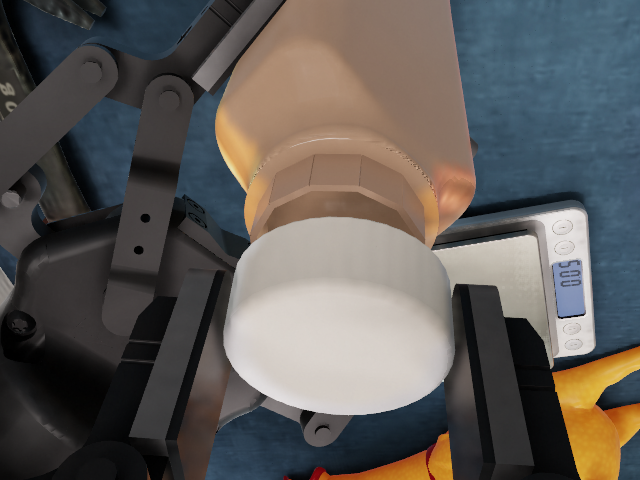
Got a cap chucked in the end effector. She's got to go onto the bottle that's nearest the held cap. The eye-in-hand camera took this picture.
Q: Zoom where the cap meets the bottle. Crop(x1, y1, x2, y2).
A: crop(190, 140, 500, 450)
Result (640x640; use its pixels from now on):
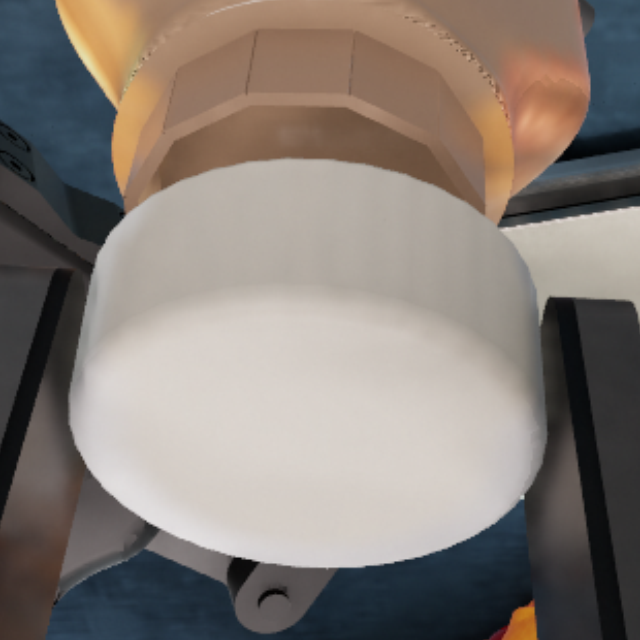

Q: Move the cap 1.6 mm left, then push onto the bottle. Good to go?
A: No. Swing the cap's tail end 7 deg to the near side, pivoting on its leading end. Then make that move, and guide it straight on.
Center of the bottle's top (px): [304, 238]
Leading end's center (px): [314, 311]
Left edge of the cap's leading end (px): [91, 292]
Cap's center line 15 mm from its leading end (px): [303, 452]
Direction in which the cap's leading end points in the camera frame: [0.08, -0.74, 0.67]
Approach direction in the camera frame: [0.09, -0.65, 0.76]
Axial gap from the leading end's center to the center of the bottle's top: 9.7 mm
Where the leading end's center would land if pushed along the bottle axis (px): [320, 241]
